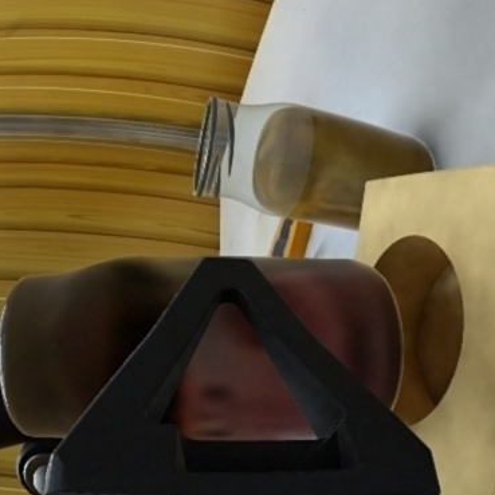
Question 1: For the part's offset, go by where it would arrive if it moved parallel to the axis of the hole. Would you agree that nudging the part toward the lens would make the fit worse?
No
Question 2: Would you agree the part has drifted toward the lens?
No
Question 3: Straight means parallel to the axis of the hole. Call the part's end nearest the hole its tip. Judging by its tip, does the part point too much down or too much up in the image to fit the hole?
up
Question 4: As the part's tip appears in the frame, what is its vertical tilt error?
Tip tilted up
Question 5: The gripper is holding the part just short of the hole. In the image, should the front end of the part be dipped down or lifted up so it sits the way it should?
down
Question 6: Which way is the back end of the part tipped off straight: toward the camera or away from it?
The back end is tipped away from the camera.
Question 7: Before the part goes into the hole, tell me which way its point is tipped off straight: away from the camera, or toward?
Toward
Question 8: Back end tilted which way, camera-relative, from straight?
Away from the camera.
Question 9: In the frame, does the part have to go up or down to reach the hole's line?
It has to go up in the frame.
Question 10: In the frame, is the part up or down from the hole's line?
It's down from the line in the frame.
